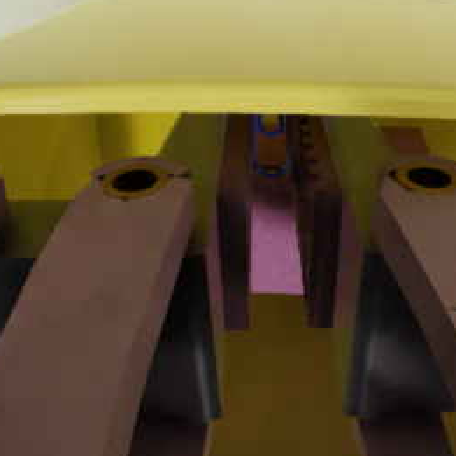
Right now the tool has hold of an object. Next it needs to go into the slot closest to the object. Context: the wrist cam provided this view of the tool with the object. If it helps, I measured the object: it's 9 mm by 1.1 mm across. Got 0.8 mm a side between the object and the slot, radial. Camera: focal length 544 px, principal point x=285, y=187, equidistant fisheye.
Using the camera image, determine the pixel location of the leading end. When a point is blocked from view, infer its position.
x=270, y=177
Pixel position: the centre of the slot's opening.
x=272, y=167
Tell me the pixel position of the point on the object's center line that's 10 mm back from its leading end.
x=270, y=134
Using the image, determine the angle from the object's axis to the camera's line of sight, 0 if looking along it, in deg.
63°
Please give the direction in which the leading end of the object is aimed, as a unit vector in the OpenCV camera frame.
[-0.01, 0.88, 0.47]
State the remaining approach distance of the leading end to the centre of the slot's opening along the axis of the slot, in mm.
1.3 mm
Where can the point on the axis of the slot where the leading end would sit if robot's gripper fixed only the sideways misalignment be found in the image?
x=271, y=162
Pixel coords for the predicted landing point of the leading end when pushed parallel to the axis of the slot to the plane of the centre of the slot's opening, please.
x=270, y=182
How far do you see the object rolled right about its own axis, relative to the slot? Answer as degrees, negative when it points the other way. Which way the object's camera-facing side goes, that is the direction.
-16
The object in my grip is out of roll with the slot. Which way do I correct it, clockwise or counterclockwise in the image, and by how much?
Counterclockwise, by 16°.
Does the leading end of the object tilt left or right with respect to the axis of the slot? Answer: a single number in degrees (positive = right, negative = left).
0
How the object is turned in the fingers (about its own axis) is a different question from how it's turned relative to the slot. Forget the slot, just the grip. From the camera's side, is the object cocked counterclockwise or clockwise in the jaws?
clockwise
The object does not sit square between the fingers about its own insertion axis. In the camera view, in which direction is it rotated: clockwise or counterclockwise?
Clockwise
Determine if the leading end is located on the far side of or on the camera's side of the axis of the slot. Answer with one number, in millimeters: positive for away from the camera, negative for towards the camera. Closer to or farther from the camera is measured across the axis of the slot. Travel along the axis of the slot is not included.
-7.3
